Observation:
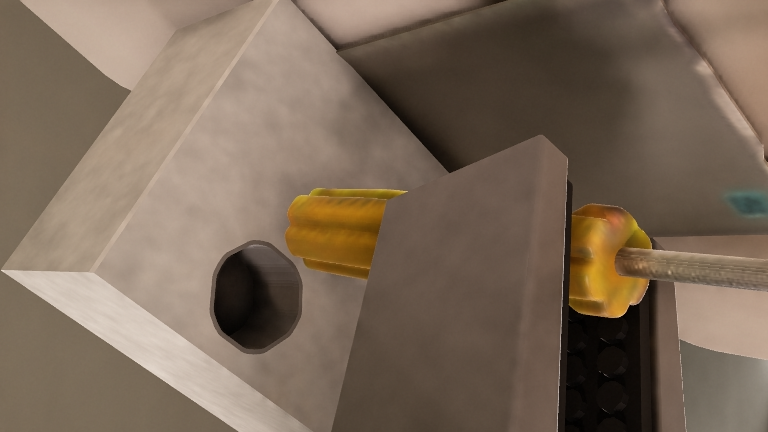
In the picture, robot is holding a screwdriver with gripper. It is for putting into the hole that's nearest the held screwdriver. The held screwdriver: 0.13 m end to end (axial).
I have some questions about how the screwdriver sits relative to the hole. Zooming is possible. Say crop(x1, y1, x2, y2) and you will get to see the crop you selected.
crop(60, 0, 490, 430)
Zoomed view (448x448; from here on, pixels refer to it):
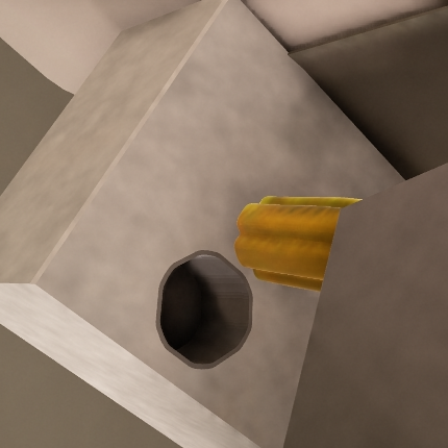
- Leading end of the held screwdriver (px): (263, 236)
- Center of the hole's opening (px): (207, 307)
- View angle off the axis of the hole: 34 deg
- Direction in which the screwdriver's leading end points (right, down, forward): [-0.61, -0.04, 0.79]
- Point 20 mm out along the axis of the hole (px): (283, 311)
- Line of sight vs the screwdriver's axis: 33 deg
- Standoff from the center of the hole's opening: 1.93 cm
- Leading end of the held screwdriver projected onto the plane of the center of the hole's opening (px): (190, 239)
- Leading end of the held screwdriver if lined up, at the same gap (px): (280, 311)
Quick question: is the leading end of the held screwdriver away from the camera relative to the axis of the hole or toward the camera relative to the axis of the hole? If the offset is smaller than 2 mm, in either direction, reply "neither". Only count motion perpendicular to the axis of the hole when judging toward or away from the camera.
Toward
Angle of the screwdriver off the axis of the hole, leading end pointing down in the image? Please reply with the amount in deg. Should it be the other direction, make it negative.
-5
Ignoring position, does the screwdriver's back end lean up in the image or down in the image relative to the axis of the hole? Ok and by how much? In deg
Down, 5 deg
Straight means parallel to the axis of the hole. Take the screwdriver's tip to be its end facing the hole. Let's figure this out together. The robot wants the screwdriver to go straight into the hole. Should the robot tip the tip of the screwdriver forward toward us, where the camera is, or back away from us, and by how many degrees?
Forward toward us, 5 degrees.
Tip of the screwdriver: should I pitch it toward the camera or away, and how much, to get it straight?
Toward, 5°
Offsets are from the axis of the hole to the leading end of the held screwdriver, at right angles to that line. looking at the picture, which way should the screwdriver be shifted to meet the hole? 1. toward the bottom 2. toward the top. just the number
1
